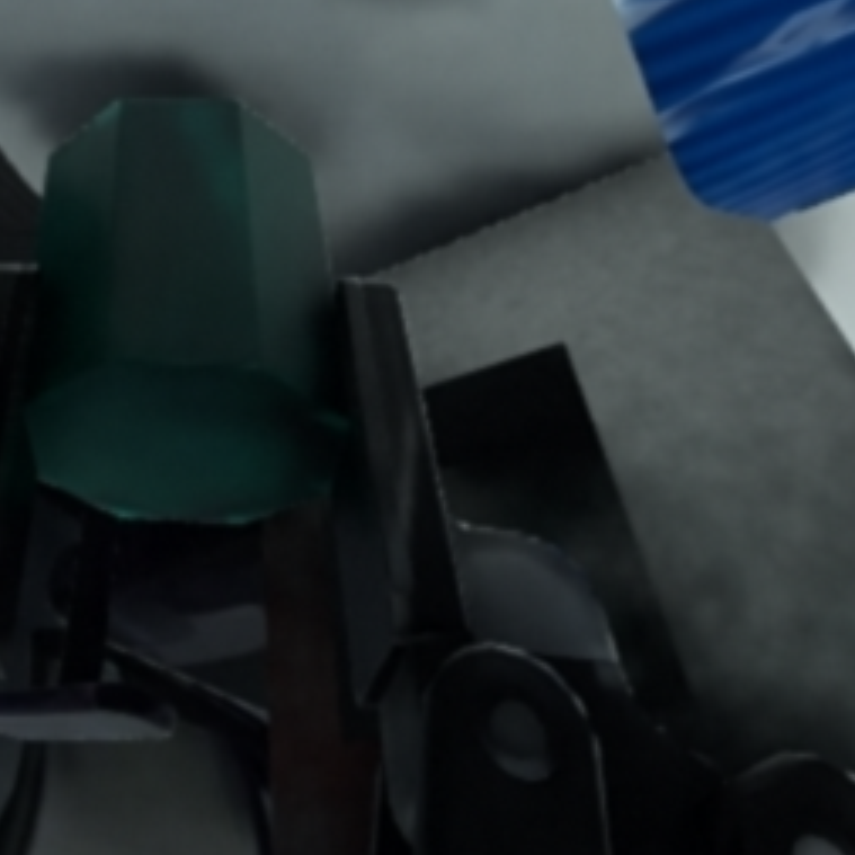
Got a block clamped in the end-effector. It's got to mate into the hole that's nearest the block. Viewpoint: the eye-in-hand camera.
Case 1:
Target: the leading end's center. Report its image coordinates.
(273, 363)
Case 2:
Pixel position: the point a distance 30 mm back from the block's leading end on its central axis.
(113, 268)
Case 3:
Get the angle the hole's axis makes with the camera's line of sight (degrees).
33°
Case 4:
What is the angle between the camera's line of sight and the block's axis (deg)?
47°
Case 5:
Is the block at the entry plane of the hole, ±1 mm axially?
no
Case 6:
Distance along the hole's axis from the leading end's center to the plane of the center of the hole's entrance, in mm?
24 mm
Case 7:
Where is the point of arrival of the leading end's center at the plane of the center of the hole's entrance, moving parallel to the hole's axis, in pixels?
(367, 443)
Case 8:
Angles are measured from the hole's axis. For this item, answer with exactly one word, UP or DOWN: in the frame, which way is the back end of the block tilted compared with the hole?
DOWN
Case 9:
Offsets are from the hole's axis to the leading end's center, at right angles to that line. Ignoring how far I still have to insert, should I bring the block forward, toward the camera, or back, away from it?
I should bring it forward.
